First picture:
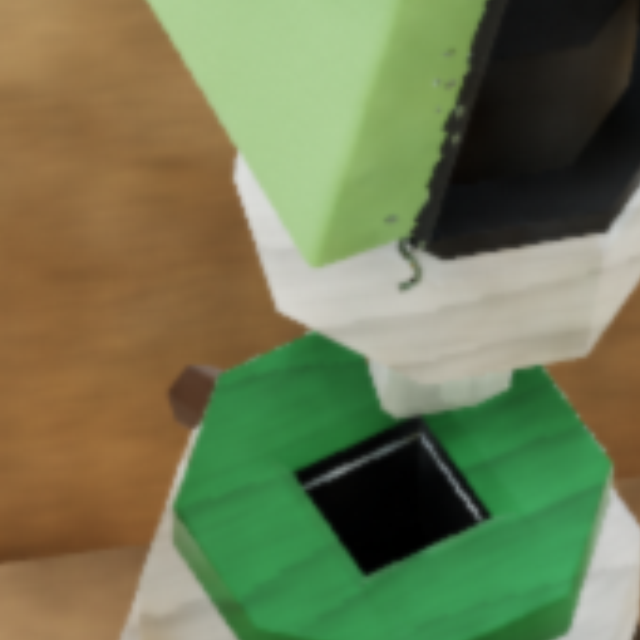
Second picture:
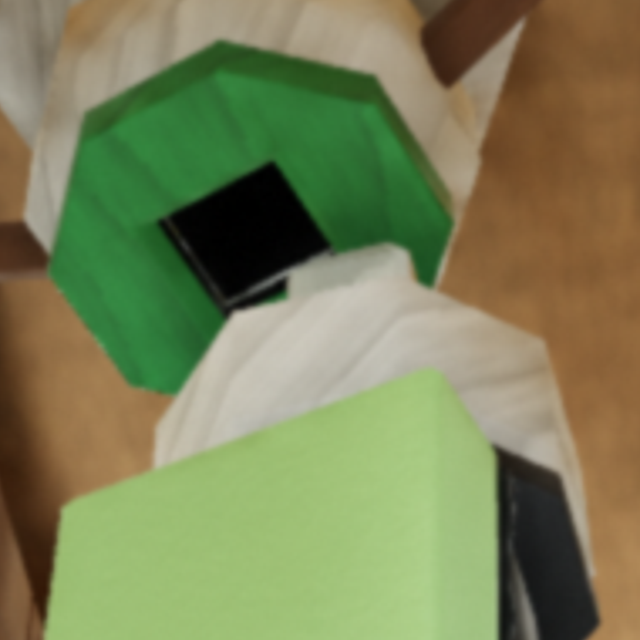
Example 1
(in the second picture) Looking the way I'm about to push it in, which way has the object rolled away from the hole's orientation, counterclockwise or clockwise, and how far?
Clockwise, 14°.
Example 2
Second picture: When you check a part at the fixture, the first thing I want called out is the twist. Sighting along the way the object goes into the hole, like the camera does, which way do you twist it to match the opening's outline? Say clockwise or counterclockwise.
counterclockwise
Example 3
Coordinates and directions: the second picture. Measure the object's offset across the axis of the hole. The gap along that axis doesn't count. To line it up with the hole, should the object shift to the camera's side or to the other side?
the camera's side
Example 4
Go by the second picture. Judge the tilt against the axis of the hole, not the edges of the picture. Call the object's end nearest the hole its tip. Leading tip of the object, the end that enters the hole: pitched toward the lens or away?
Toward the lens
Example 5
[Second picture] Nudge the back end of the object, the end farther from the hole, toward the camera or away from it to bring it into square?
Toward the camera
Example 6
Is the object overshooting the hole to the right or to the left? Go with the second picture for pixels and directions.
right
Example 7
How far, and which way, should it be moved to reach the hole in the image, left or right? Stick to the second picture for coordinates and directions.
7.3 mm left
